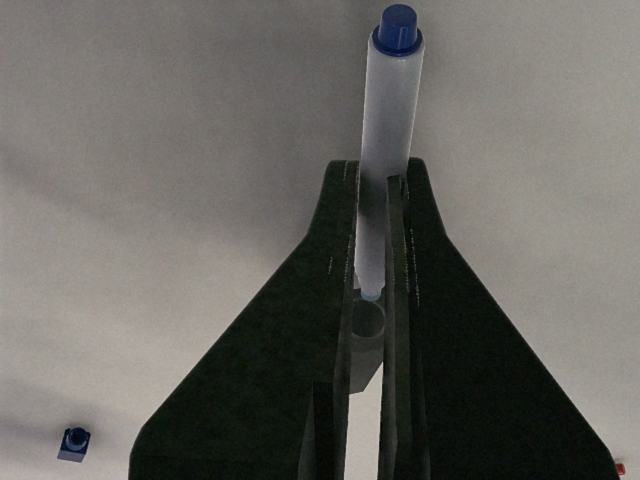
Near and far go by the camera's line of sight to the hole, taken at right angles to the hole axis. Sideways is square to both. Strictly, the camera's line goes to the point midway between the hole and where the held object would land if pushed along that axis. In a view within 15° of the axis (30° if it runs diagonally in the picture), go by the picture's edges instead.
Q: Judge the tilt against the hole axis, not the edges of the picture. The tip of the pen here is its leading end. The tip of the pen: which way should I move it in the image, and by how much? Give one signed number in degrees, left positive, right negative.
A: 10°
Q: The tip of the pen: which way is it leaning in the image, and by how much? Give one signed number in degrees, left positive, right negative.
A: -10°
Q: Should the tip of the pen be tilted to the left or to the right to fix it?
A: The tip should be tilted to the left.
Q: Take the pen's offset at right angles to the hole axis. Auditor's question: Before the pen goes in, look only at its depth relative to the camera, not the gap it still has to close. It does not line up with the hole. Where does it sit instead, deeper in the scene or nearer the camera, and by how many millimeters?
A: Deeper in the scene, 3.5 mm
